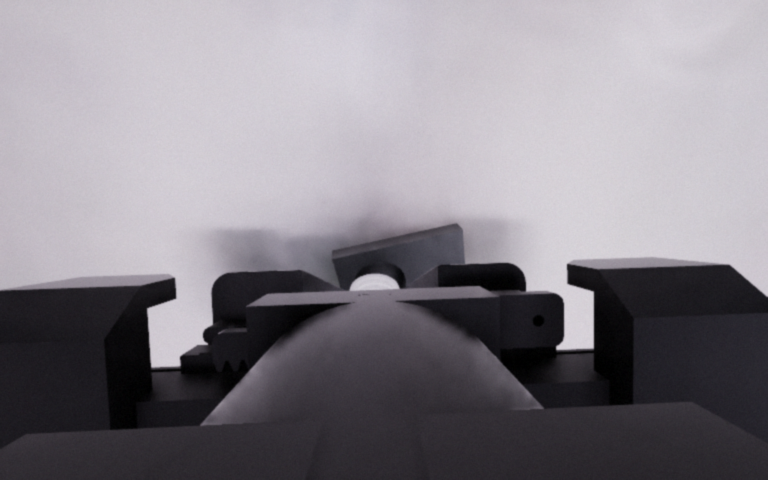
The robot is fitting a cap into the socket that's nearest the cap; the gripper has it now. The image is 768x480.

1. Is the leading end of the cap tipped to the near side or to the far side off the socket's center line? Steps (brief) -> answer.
Leading end at (374, 290)
10 mm back along its center line: (374, 303)
If it were straight, that would be at (376, 300)
The difference has a component of 3.5 px to the far side
At about 1.44 px/mm, that's 3.5 / 1.44 = 2.4 mm
Its back end leans asin(2.4 / 10) = 14° that way, so its leading end points to the near side
=> Near side
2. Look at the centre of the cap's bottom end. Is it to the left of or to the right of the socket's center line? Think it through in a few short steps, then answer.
Leading end at (374, 290), socket at (379, 285)
Gap along the axis ≈ 4.7 mm
Pushed straight in, it lands at (374, 285)
Its miss has a component of 5.8 px left
Scale that way ≈ 1.64 px/mm
Offset = 5.8 / 1.64 = 3.5 mm
=> Left
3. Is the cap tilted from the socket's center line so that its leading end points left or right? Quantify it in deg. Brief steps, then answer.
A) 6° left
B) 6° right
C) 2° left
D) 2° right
Leading end at (374, 290)
10 mm back along its center line: (374, 303)
If it were straight, that would be at (376, 300)
The difference has a component of 1.9 px left
At about 1.79 px/mm, that's 1.9 / 1.79 = 1.1 mm
Its back end leans asin(1.1 / 10) = 6° that way, so its leading end points right
=> B
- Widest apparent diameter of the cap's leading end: 50 px
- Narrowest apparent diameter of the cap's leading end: 33 px
